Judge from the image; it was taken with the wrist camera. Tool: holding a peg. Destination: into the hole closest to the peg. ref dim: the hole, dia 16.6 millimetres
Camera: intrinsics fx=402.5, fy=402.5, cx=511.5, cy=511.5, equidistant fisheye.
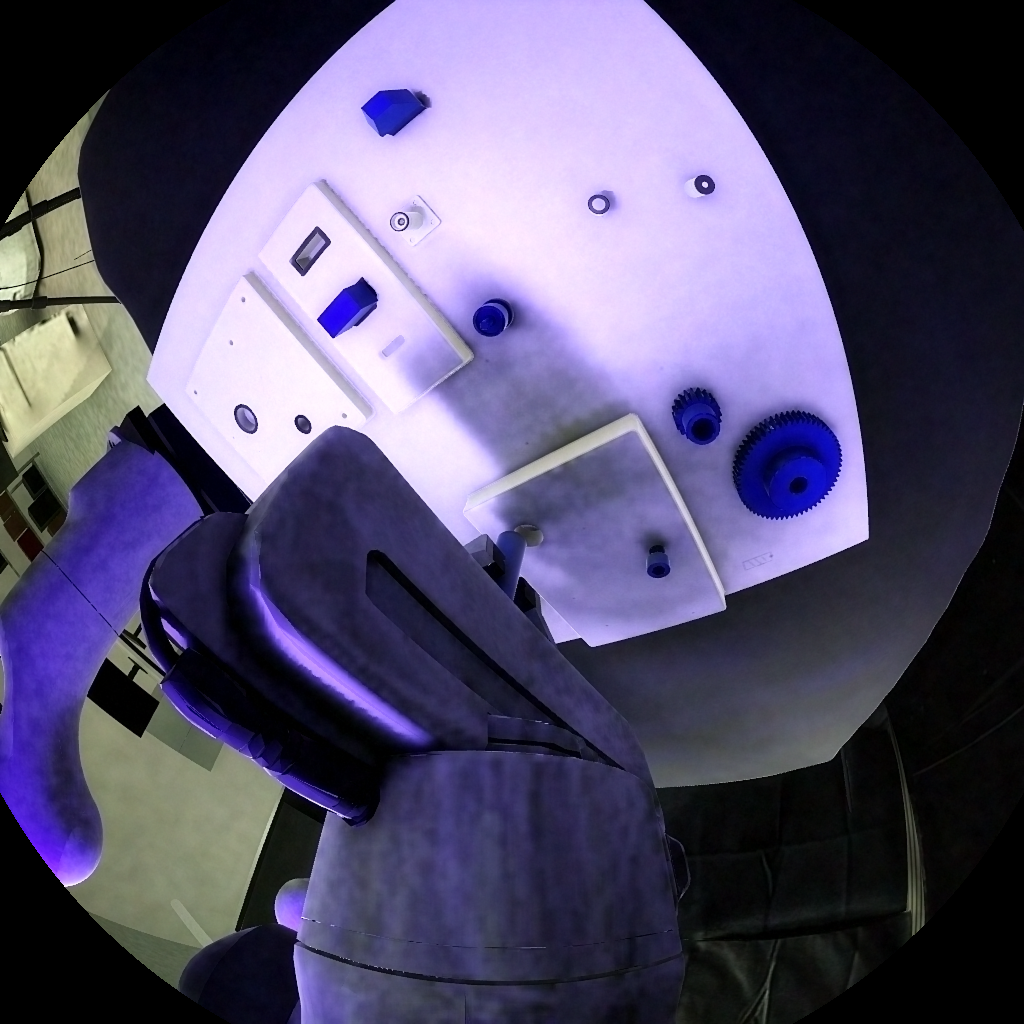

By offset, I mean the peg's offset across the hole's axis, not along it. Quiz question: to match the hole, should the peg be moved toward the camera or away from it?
Away from it
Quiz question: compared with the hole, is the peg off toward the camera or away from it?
Toward it
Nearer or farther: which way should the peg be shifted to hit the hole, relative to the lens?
Farther
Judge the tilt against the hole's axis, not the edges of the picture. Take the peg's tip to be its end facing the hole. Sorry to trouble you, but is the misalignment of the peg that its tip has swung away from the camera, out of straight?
Yes
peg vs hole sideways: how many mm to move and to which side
7.9 mm, right
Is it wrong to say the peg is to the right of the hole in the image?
Yes
